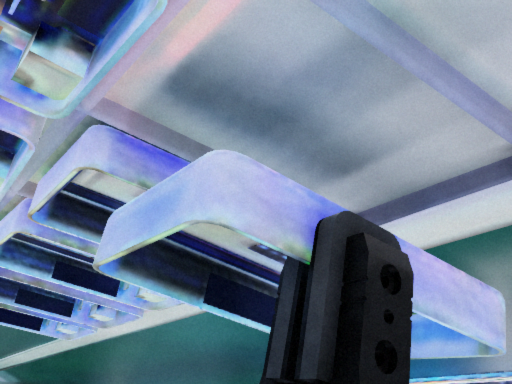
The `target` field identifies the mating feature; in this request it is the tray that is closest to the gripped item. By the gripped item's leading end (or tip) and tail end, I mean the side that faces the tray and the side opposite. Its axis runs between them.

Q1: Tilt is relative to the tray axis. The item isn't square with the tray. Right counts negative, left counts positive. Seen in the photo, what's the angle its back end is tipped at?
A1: 4°
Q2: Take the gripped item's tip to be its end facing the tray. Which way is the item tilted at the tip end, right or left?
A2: Right
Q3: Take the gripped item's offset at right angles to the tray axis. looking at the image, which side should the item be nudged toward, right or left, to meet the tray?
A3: left
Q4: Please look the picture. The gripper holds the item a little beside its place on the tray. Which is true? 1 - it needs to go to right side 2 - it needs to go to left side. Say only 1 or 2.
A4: 2
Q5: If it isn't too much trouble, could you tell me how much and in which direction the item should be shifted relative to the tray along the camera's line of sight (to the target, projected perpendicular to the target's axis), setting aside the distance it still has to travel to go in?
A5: 10 mm toward the camera
